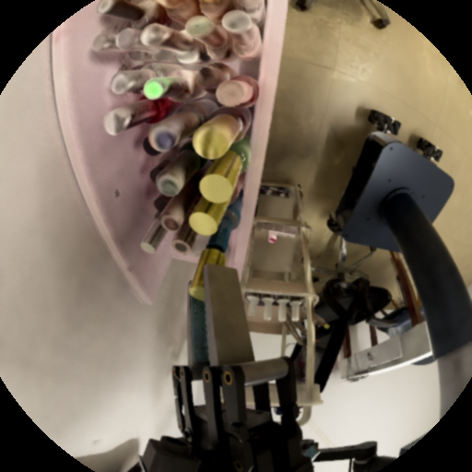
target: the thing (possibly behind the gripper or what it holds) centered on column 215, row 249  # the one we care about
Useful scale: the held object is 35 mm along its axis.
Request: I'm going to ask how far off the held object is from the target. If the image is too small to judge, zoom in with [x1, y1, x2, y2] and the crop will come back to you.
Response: [150, 200, 250, 300]
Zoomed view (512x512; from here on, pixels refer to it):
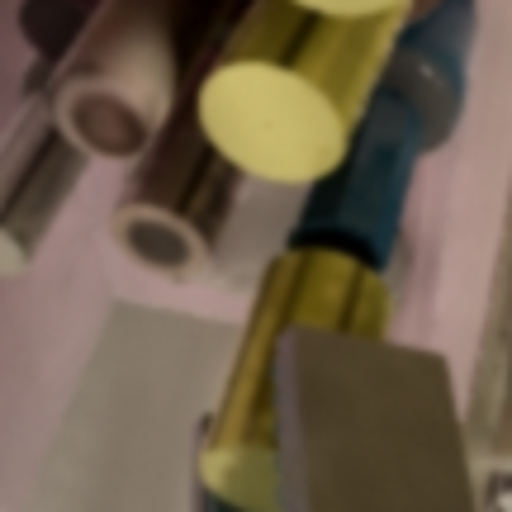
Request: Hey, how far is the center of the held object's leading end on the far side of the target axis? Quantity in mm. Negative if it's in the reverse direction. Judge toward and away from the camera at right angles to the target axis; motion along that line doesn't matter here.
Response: +5.3
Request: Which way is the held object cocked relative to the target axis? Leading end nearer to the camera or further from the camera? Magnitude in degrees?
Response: 3.3 degrees further
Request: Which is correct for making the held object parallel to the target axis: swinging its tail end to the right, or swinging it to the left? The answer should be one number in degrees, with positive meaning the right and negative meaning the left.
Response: -0.8
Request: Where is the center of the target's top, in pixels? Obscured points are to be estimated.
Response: [336, 255]
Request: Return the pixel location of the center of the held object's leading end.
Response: [326, 294]
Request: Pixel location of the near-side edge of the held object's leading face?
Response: [339, 251]
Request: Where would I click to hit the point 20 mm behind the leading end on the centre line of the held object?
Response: [296, 398]
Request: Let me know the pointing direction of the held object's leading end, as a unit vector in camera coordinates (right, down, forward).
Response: [0.13, -0.66, 0.73]
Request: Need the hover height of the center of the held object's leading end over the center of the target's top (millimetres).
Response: 3.7
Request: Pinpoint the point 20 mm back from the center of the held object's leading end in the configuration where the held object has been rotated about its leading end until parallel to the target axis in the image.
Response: [293, 401]
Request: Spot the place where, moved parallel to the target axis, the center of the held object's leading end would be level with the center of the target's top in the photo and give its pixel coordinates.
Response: [331, 276]
